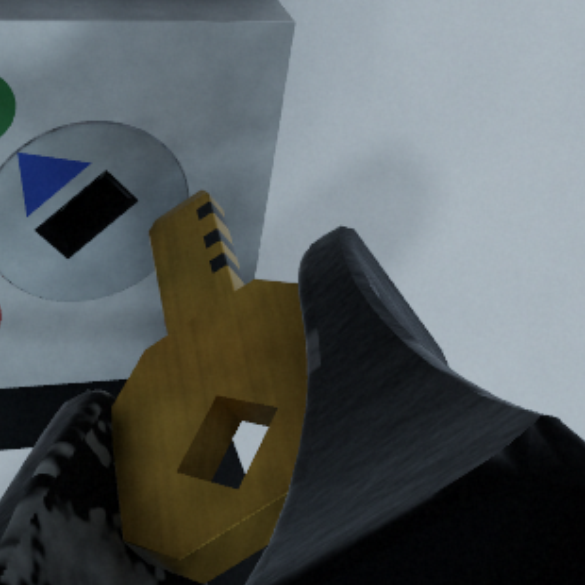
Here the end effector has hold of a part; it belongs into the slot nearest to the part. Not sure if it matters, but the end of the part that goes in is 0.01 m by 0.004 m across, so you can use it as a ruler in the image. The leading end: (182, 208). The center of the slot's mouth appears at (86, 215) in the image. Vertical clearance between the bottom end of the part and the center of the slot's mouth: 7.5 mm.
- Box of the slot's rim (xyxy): [40, 175, 132, 254]
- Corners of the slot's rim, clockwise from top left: (40, 229), (105, 175), (132, 200), (68, 254)
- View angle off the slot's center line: 35 degrees
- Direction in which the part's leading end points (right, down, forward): [-0.15, -0.42, 0.90]
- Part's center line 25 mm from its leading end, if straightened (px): (231, 324)
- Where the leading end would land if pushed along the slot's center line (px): (170, 179)
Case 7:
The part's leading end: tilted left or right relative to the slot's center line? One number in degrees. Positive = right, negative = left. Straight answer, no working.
6
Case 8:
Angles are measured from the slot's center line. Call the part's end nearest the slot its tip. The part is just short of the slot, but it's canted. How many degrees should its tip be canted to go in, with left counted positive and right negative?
+6°
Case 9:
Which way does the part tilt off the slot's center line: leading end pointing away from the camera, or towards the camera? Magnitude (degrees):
0 degrees
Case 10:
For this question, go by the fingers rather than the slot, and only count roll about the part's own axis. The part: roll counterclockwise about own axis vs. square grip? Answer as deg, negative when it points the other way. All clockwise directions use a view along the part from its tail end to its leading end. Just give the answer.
-1
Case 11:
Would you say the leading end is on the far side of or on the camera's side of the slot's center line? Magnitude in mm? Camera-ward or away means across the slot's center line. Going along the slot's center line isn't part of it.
1 mm to the camera's side
